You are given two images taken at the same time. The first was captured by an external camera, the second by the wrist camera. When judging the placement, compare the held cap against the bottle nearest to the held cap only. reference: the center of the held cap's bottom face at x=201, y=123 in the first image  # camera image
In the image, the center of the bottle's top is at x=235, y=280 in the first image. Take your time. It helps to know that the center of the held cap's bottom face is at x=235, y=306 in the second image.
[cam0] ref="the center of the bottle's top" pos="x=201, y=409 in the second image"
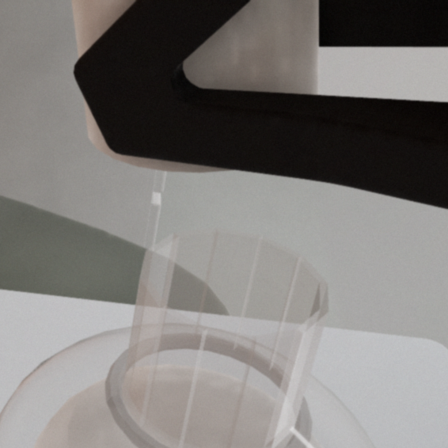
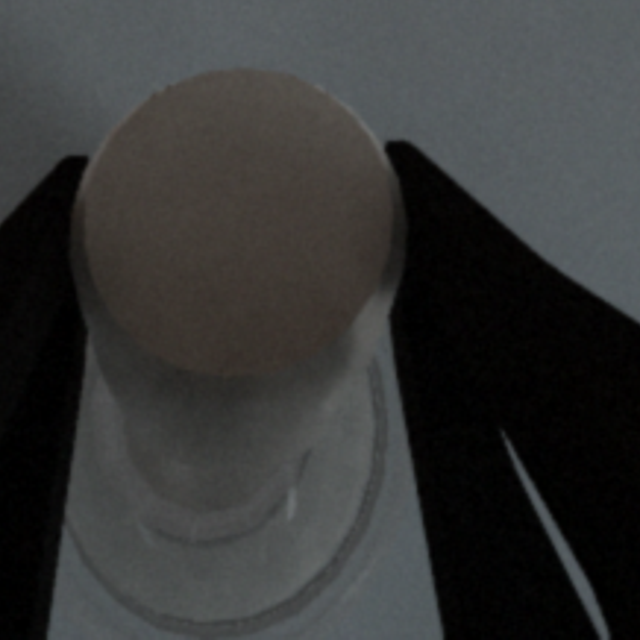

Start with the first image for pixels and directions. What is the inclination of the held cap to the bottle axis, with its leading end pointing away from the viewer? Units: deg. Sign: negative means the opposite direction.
-2

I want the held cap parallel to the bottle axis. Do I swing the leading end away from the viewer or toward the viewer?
Away

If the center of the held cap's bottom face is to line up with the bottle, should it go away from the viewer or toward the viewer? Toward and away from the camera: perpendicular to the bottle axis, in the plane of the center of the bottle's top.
Toward

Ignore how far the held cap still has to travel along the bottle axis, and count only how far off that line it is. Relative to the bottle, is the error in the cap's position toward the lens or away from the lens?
Away from the lens

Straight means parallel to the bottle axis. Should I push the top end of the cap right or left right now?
Right

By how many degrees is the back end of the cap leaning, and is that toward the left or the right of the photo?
12°, toward the left.
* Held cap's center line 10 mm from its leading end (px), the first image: x=198, y=63
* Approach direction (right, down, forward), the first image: [-0.12, 0.80, 0.59]
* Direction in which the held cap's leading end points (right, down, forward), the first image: [0.09, 0.84, 0.53]
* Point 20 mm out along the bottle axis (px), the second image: x=195, y=406
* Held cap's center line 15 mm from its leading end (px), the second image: x=236, y=260
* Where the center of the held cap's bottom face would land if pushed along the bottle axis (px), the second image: x=236, y=325
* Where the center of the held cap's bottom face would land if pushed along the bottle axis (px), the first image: x=178, y=246

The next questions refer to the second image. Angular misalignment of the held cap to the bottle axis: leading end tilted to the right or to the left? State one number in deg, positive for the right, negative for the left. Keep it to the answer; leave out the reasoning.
-1
